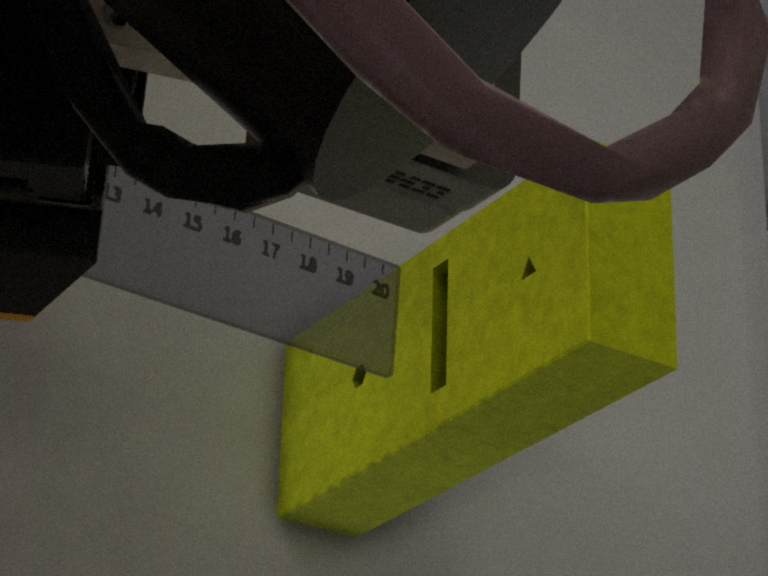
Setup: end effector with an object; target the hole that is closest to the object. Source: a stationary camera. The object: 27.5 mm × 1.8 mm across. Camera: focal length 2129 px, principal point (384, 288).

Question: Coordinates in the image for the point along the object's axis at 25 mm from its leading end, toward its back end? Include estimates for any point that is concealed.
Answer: (304, 290)

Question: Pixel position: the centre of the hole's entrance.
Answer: (439, 325)

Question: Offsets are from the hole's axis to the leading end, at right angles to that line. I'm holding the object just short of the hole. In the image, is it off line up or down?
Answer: down

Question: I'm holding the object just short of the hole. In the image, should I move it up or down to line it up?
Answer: up

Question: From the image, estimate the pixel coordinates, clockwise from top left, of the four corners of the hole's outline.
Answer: (433, 268), (448, 258), (446, 384), (430, 394)

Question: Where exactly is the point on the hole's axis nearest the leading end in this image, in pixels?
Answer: (405, 315)

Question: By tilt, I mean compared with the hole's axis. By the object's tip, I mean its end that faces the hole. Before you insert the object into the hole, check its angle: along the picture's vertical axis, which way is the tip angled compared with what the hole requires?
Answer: Down

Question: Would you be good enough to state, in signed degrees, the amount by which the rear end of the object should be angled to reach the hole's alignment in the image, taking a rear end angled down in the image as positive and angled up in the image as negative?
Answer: +2°

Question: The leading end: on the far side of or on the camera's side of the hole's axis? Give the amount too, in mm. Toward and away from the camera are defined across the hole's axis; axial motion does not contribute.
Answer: 4 mm to the far side

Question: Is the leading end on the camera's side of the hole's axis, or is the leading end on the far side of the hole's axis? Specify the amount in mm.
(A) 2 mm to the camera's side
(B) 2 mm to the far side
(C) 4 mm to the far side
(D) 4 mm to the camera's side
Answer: C

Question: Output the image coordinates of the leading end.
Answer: (394, 322)

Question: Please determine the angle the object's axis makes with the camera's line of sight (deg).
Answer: 59

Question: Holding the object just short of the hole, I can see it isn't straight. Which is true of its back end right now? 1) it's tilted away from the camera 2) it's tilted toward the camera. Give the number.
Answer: 2

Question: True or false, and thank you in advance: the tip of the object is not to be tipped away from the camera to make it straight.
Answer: True

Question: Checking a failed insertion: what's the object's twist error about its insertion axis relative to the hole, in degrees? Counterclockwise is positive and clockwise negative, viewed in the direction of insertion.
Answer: -3°

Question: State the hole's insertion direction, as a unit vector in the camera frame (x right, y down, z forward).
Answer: [0.84, 0.27, 0.47]

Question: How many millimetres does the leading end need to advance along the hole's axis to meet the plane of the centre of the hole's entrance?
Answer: 9 mm

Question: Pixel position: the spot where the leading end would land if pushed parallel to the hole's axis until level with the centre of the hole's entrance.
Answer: (428, 332)
